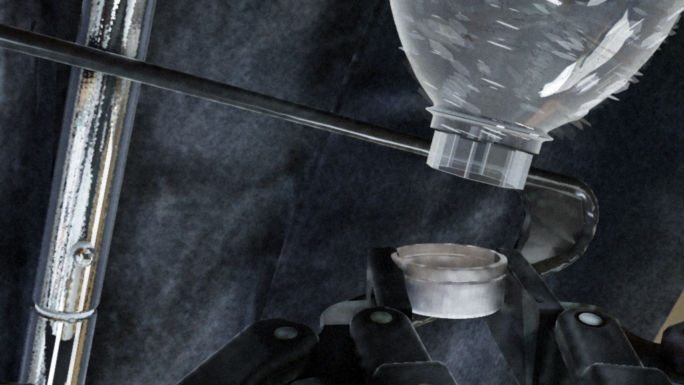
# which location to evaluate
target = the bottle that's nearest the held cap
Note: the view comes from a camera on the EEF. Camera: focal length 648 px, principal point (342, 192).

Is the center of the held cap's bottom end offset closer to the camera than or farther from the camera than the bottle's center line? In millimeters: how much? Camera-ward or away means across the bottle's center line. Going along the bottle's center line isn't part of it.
Can't tell exactly from this view: probably between 1 mm closer and 12 mm farther. I'd look again from closer, or from another side.
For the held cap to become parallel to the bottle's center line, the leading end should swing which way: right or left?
right
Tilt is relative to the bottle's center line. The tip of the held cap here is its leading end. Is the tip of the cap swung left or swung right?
It's swung left.
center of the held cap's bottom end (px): (448, 255)
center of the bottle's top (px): (473, 176)
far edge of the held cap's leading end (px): (451, 243)
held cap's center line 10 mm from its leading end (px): (446, 294)
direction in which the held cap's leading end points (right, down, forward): [0.01, -0.99, -0.13]
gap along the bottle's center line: 21 mm
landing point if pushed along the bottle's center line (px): (470, 173)
